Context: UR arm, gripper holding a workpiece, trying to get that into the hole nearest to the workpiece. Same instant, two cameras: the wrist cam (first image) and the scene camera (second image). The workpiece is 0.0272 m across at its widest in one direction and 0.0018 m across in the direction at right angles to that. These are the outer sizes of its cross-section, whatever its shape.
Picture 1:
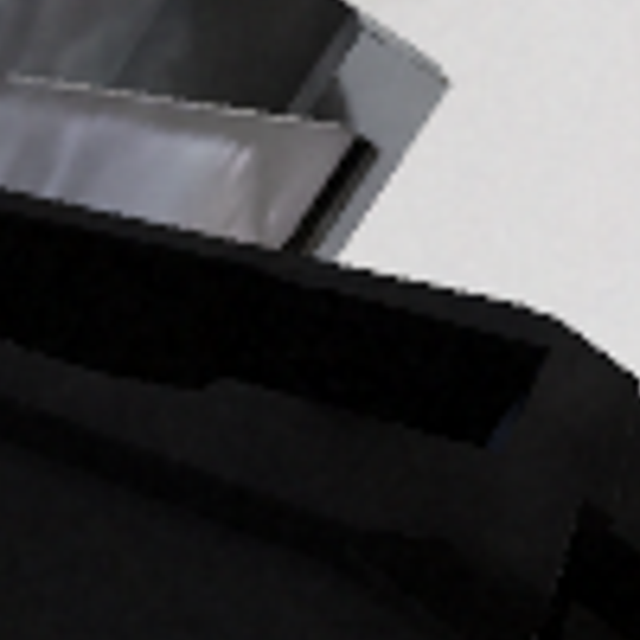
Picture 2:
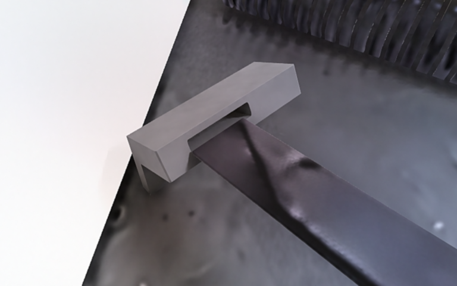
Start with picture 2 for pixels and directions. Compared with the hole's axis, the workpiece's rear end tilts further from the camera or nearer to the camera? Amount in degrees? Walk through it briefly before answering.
If it were straight, the workpiece would be seen about 37° from end-on
It's seen about 52° from end-on
Its rear end leans 52 - 37 = 15° further from the camera, so its leading end points nearer to the camera
=> 15° further
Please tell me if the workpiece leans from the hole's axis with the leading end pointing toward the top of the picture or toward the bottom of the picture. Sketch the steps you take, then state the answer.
Leading end at (218,134)
50 mm back along its center line: (321,206)
If it were straight, that would be at (316,168)
The difference has a component of 36.6 px toward the bottom of the picture
At about 3.31 px/mm, that's 36.6 / 3.31 = 11.1 mm
Its rear end leans asin(11.1 / 50) = 13° that way, so its leading end points toward the top of the picture
=> up
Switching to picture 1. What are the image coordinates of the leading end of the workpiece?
(298,211)
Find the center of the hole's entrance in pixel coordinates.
(300,234)
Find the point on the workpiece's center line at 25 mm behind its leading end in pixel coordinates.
(248,209)
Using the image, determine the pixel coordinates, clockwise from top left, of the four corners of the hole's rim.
(343,124), (383,150), (256,342), (217,317)
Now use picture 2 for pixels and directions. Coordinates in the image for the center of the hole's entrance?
(221,127)
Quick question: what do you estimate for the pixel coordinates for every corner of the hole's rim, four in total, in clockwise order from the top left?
(186,140), (247,101), (252,115), (192,154)
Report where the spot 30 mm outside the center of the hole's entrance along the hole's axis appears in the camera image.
(272,143)
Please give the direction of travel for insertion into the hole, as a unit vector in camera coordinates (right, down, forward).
[-0.59, -0.21, 0.78]
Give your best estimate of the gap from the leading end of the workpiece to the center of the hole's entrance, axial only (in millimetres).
0.6
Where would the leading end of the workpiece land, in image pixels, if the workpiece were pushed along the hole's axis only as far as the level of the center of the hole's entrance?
(217,134)
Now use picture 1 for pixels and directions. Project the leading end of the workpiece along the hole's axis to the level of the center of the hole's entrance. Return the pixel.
(298,210)
